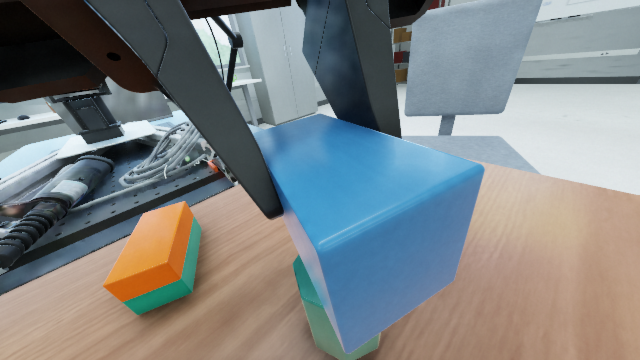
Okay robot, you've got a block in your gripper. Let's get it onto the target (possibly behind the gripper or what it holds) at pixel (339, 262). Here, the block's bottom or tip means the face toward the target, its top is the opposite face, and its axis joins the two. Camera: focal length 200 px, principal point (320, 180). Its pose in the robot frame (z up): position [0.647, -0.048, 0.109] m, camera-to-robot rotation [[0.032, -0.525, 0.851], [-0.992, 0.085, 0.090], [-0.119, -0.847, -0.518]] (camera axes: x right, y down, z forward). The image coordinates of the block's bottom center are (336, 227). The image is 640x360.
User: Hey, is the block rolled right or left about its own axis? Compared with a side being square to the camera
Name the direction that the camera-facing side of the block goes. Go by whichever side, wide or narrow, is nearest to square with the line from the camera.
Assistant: right
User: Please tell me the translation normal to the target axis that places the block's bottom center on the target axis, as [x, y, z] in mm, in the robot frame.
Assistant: [2.6, 0.3, 0.0]
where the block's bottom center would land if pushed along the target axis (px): (340, 268)
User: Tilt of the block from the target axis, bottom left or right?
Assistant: right
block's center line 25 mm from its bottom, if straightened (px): (328, 157)
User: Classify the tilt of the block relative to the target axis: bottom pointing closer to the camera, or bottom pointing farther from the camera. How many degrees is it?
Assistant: closer, 1 deg
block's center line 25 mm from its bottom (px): (322, 157)
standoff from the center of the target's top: 21 mm
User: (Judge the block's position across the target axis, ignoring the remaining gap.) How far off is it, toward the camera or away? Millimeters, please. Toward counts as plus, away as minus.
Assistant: +3 mm
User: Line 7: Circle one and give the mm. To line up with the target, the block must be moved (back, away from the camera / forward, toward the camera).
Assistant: Back, away from the camera, 3 mm
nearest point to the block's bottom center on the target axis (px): (334, 222)
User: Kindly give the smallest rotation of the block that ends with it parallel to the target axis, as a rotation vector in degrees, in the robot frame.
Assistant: [3, 0, 0]
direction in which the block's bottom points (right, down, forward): [0.18, 0.84, 0.51]
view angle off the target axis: 36 deg
